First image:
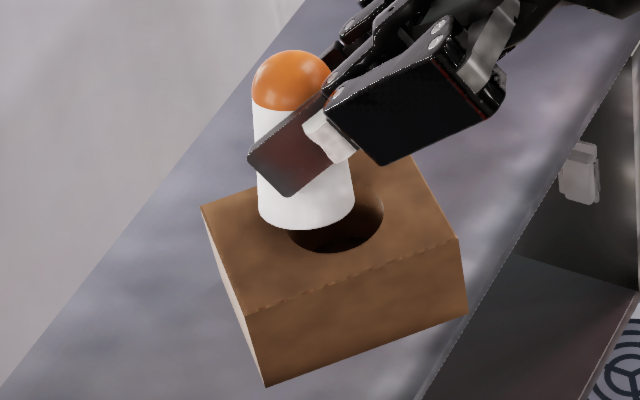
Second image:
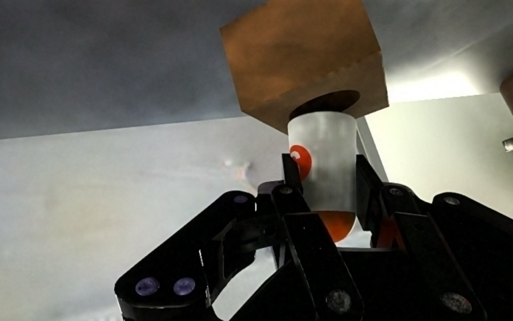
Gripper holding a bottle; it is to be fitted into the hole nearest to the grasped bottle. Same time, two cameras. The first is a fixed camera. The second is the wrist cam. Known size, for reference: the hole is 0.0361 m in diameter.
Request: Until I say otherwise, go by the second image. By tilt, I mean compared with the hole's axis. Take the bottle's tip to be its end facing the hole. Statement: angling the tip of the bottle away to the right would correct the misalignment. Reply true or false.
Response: false
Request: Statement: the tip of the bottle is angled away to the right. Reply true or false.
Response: true
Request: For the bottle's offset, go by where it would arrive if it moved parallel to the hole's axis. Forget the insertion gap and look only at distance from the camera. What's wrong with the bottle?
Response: Too far from the camera.
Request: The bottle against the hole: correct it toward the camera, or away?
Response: toward the camera
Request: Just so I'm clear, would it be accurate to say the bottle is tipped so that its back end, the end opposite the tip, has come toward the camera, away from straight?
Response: Yes
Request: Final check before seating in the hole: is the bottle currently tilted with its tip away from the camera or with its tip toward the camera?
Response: It is tilted with its tip 6.3° away from the camera.
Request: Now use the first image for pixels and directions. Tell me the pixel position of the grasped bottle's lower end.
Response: (306, 205)
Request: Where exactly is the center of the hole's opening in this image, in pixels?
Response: (334, 215)
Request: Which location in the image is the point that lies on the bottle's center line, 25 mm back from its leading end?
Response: (299, 144)
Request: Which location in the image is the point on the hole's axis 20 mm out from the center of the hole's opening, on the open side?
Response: (325, 177)
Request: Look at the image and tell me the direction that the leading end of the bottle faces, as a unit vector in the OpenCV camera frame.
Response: [0.09, 0.86, 0.51]
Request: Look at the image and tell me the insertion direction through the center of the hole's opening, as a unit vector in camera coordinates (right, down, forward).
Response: [0.16, 0.69, 0.71]
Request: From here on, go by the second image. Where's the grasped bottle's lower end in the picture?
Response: (321, 123)
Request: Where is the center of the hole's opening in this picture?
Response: (323, 108)
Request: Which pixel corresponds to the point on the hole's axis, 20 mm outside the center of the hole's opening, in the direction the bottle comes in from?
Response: (336, 145)
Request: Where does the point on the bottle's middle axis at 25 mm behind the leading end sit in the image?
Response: (323, 171)
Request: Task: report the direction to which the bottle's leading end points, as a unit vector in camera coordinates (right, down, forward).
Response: [0.01, -0.97, 0.25]
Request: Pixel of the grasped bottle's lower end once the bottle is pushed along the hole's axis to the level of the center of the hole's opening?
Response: (318, 115)
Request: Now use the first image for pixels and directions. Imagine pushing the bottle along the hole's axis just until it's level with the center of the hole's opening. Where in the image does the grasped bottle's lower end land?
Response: (309, 214)
